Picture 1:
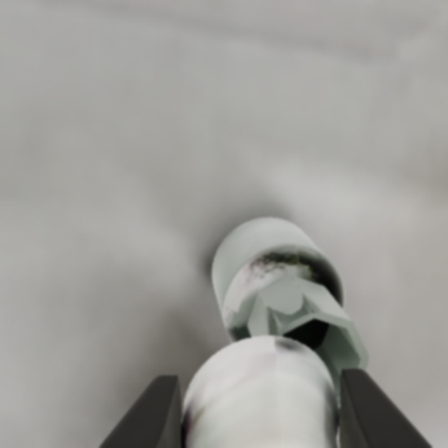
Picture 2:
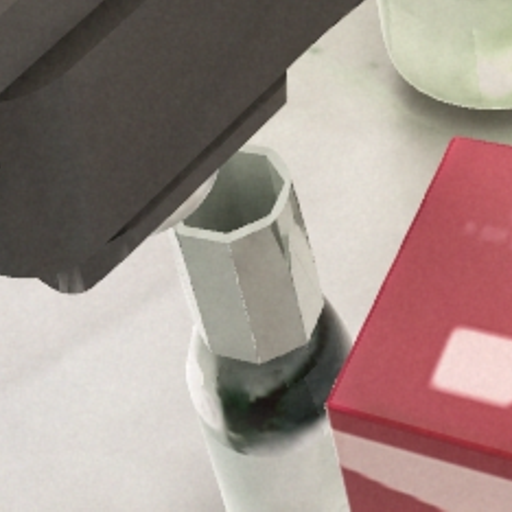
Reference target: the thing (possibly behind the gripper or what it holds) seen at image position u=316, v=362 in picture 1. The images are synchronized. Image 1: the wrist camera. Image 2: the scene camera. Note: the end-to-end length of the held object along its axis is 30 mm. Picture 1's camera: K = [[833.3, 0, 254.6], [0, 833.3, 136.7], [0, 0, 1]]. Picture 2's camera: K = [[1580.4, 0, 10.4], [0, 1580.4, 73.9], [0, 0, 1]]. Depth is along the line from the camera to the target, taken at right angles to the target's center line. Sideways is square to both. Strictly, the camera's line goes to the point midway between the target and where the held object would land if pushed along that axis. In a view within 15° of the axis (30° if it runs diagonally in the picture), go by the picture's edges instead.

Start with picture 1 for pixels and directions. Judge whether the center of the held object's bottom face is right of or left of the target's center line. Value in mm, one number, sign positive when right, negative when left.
-10.4
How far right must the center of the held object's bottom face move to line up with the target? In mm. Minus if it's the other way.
10.4
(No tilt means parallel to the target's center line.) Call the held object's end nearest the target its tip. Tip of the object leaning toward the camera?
Yes
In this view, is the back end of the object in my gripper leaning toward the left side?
Yes
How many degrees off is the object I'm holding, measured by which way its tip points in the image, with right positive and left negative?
7°
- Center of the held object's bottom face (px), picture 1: (258, 402)
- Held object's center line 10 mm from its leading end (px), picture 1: (260, 439)
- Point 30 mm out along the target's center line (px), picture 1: (360, 443)
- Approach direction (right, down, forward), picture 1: [-0.11, -0.07, 0.99]
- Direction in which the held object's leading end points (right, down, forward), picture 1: [-0.02, -0.16, 0.99]
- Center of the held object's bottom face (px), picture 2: (138, 163)
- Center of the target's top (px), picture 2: (225, 190)
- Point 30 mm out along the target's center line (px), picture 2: (177, 5)
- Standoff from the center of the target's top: 14.1 mm
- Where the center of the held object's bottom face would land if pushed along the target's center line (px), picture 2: (162, 245)
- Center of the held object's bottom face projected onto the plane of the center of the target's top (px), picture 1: (248, 369)
